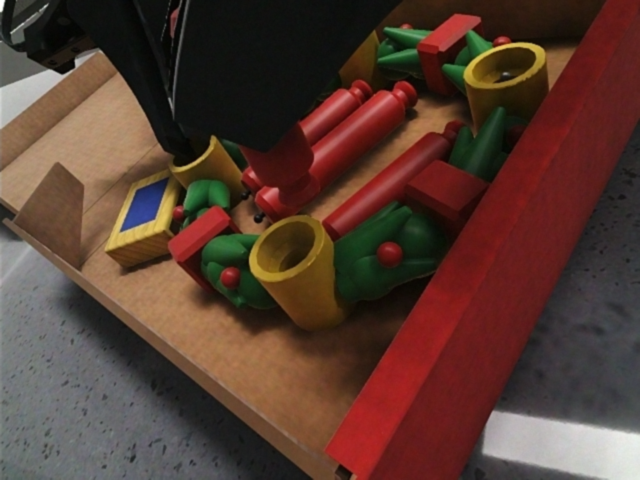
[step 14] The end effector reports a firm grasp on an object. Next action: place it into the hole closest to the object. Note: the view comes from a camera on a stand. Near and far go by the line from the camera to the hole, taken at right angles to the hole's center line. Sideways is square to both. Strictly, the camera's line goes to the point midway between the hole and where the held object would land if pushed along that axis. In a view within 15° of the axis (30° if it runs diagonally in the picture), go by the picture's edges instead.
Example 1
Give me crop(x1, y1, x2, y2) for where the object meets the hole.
crop(220, 140, 410, 330)
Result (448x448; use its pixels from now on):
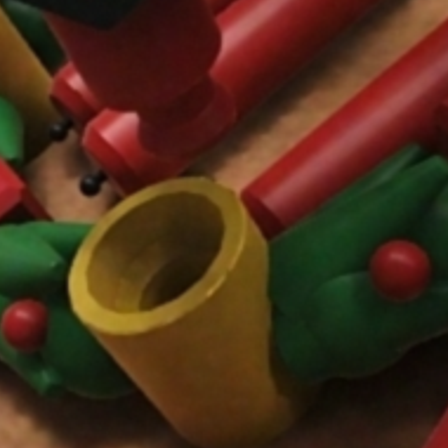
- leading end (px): [192, 130]
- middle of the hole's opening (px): [153, 250]
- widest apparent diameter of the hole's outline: 155 px
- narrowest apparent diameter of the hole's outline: 99 px
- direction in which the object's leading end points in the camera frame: [0.37, 0.67, 0.64]
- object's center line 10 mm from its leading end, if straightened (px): [153, 67]
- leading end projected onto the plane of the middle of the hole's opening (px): [225, 182]

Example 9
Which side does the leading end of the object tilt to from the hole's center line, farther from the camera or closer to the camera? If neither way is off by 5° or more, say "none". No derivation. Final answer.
none

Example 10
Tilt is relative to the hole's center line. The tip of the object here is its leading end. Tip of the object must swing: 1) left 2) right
2

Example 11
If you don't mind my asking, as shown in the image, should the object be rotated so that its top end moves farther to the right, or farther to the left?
Its top end should move 3° farther to the left.

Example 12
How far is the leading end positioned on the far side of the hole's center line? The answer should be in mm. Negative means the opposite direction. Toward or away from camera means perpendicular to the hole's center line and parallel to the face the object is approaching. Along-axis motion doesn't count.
3.1

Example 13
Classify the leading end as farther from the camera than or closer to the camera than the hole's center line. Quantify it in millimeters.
3.1 mm farther
